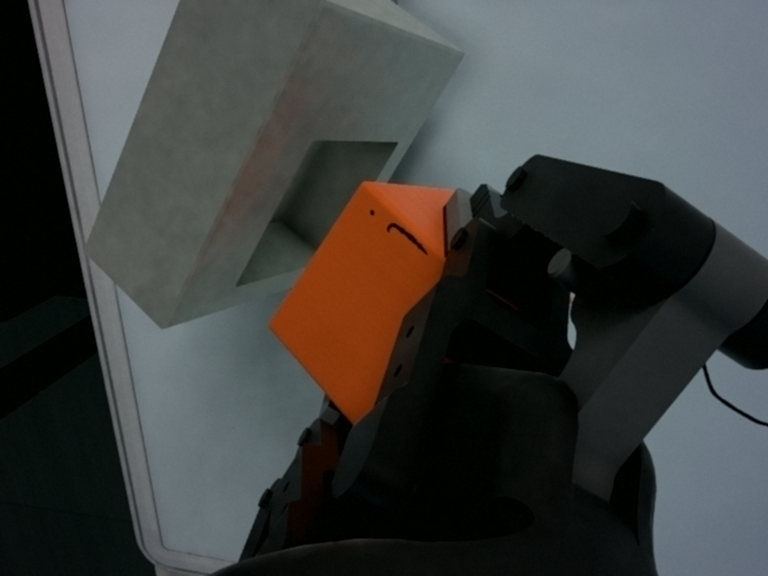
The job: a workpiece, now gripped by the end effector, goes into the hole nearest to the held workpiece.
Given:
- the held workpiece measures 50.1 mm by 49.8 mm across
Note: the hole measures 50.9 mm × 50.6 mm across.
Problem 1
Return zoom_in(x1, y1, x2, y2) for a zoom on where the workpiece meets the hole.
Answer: zoom_in(20, 60, 490, 530)
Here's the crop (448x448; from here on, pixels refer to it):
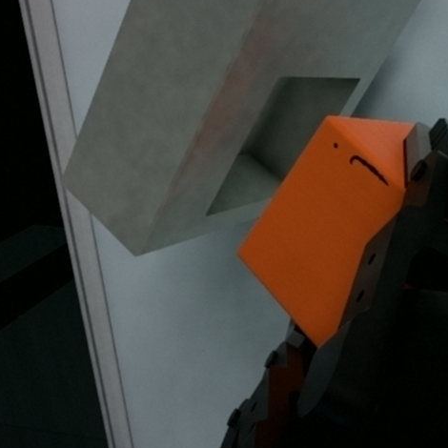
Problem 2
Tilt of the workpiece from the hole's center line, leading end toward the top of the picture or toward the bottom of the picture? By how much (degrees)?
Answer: 5 degrees up
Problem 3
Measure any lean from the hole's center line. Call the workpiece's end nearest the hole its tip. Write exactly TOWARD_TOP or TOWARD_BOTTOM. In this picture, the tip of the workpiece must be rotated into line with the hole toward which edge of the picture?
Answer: TOWARD_BOTTOM
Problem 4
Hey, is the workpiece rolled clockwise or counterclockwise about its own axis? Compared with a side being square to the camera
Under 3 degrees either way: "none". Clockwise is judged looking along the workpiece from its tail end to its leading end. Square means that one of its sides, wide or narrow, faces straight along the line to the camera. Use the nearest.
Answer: counterclockwise
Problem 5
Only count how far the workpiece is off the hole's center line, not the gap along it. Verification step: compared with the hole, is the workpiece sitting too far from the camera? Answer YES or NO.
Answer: NO
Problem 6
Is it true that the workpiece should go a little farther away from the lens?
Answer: Yes
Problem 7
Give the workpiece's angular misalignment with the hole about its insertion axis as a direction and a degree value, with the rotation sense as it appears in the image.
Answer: clockwise 2 deg
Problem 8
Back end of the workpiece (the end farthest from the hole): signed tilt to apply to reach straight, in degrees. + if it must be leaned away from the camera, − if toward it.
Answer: 5°
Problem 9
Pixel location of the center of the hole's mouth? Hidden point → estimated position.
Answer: (287, 143)
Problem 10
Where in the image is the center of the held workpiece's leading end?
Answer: (327, 183)
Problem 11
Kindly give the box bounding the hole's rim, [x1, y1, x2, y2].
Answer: [204, 76, 361, 217]
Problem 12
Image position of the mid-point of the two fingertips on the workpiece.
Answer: (384, 224)
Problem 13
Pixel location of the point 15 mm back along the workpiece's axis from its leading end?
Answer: (360, 217)
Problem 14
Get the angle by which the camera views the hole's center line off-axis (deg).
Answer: 67
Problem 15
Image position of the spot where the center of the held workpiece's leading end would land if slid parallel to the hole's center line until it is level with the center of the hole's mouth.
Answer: (276, 140)
